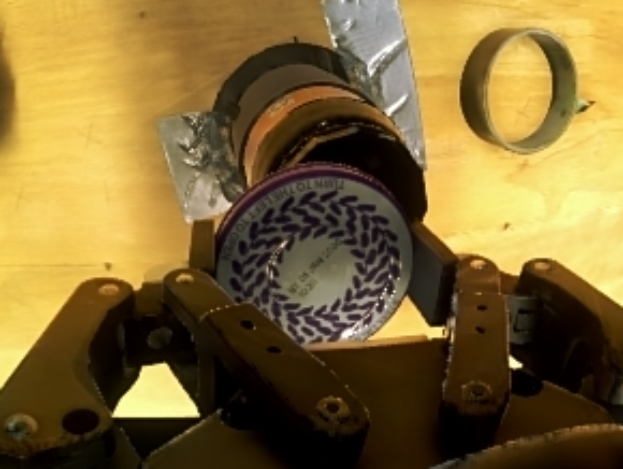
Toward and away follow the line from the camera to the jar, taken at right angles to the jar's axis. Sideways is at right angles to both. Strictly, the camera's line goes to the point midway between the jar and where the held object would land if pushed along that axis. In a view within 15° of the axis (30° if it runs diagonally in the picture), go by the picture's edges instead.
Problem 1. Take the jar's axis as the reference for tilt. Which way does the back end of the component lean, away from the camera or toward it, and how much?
Toward the camera, 2.7 degrees.
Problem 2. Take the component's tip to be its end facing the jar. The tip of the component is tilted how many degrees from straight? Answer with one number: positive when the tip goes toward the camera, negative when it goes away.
-2.7°
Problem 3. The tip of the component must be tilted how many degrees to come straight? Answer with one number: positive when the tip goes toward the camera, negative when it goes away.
+2.7°
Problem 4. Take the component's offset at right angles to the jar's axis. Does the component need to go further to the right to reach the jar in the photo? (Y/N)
Y
